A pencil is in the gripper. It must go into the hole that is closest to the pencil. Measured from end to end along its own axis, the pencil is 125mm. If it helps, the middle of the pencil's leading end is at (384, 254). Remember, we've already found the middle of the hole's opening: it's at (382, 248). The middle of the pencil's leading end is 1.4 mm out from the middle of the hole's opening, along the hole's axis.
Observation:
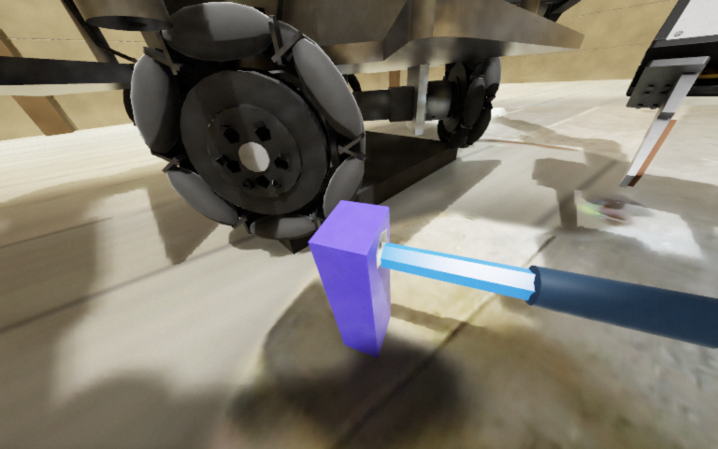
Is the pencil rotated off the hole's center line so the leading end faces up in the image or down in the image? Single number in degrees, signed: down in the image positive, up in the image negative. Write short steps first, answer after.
Leading end at (384, 254)
50 mm back along its center line: (552, 289)
If it were straight, that would be at (552, 291)
The difference has a component of 2.0 px up in the image
At about 3.52 px/mm, that's 2.0 / 3.52 = 0.6 mm
Its back end leans asin(0.6 / 50) = 1° that way, so its leading end points down in the image
=> 1
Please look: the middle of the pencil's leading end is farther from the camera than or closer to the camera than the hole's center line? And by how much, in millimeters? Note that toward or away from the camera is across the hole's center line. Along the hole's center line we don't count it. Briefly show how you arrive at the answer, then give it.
Leading end at (384, 254), hole at (382, 248)
Gap along the axis ≈ 1.4 mm
Pushed straight in, it lands at (380, 253)
Its miss has a component of 0.8 px closer to the camera
Scale that way ≈ 0.6 px/mm
Offset = 0.8 / 0.6 = 1.3 mm
=> 1.3 mm closer
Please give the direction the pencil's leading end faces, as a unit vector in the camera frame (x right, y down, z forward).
[-0.93, -0.15, 0.34]
